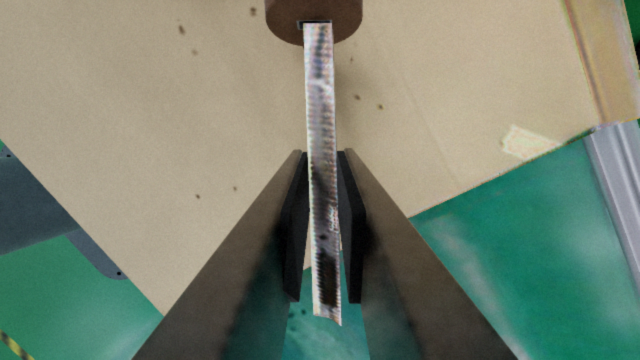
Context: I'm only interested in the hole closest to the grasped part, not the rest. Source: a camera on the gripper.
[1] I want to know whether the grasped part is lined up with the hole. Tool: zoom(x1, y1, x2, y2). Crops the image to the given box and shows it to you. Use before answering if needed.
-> zoom(230, 0, 400, 170)
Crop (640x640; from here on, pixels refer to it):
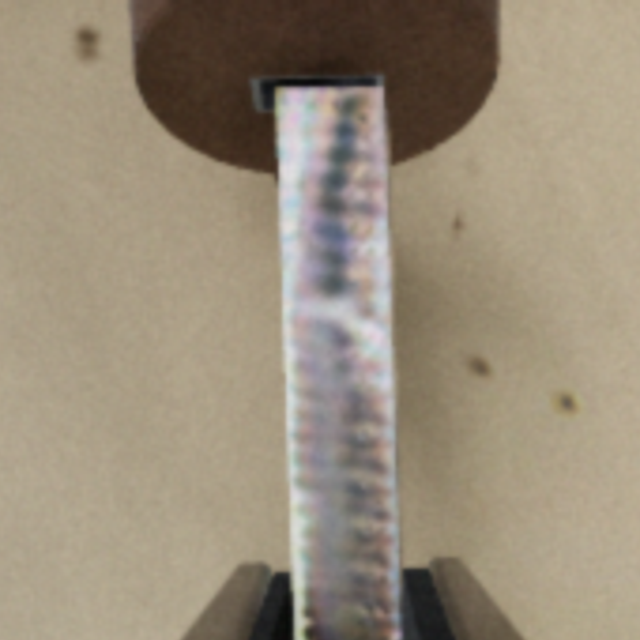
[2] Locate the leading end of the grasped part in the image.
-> (333, 92)
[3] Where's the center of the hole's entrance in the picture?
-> (317, 93)
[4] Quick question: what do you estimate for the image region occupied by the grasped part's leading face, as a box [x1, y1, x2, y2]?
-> [276, 71, 385, 110]
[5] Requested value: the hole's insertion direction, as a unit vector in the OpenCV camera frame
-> [-0.03, -0.98, -0.17]
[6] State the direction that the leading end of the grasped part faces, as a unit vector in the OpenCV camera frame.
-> [-0.03, -0.99, -0.16]
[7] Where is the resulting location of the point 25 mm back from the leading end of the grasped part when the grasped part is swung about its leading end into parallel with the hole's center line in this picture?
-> (340, 331)
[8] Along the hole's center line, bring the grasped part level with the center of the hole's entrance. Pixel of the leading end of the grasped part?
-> (331, 54)
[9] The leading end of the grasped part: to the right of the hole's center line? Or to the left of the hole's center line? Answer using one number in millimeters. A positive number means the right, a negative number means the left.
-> 1.8
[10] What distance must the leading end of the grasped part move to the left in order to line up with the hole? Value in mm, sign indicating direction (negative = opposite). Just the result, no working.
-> 1.8
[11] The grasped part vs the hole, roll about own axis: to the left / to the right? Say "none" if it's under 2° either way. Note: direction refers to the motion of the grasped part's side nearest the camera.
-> Left
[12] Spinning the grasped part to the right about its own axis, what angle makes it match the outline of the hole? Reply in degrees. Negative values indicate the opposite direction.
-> 12
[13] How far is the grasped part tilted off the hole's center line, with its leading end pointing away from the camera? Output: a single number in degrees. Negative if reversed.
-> 1
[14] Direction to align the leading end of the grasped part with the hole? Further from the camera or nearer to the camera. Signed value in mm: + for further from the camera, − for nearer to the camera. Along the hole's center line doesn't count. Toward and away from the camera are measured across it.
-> 7.2
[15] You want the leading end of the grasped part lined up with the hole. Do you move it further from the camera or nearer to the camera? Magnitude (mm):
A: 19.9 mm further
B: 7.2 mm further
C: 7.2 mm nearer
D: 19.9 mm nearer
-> B
